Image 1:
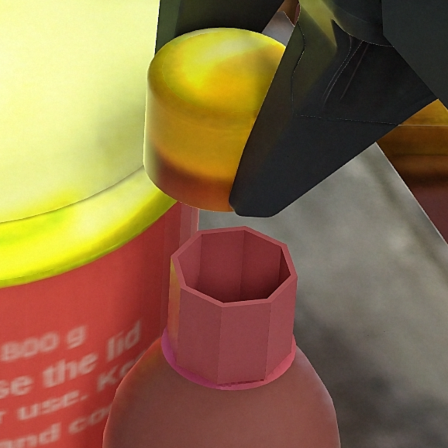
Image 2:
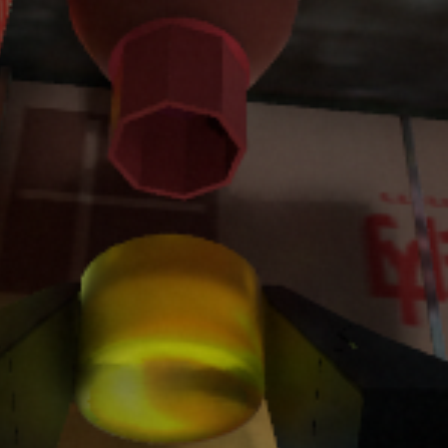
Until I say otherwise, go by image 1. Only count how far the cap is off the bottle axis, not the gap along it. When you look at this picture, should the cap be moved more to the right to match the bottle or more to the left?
right
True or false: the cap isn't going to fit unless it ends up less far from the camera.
False
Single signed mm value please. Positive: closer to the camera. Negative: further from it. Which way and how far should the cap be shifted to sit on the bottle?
-2.5
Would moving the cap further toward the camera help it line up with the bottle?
No
